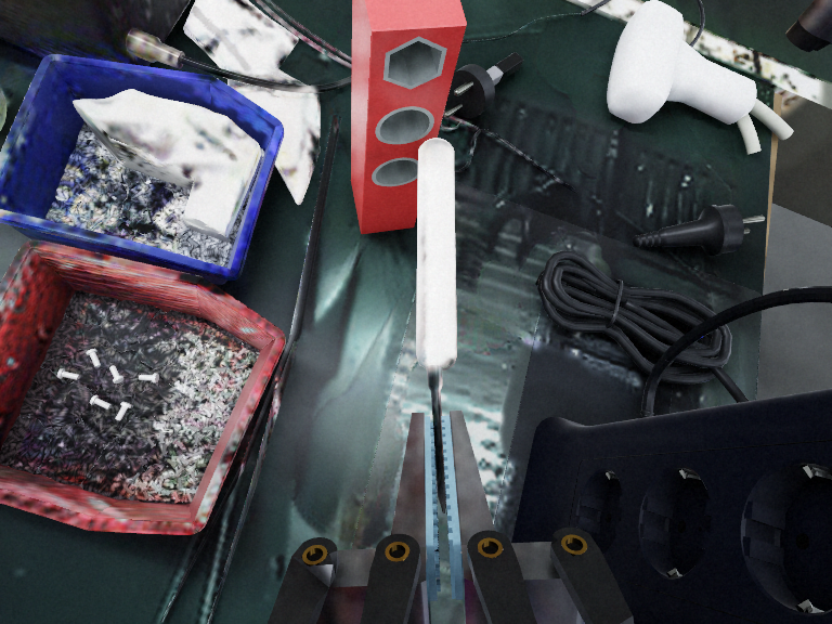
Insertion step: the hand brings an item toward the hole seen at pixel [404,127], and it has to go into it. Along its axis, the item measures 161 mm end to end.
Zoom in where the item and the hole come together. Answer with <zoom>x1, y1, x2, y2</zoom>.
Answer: <zoom>330, 100, 520, 290</zoom>
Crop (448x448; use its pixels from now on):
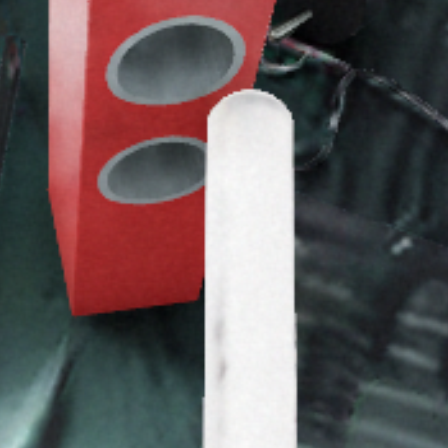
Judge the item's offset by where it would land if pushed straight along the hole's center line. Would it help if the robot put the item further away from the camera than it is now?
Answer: No
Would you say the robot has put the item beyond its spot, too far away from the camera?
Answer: Yes
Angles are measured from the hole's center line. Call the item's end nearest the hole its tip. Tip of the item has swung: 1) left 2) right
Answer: 2
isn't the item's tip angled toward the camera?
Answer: no
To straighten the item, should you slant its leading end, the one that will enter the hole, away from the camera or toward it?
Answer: toward
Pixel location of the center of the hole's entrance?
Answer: (175, 64)
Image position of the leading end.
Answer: (249, 110)
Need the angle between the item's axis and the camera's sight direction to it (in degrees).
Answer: 52
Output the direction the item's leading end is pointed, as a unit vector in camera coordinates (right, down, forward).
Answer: [0.00, -0.94, 0.34]
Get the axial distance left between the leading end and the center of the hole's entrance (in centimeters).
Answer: 0.3
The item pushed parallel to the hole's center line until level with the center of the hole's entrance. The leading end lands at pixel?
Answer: (245, 95)
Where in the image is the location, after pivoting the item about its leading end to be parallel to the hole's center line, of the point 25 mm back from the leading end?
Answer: (276, 219)
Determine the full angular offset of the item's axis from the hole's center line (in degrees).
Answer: 12
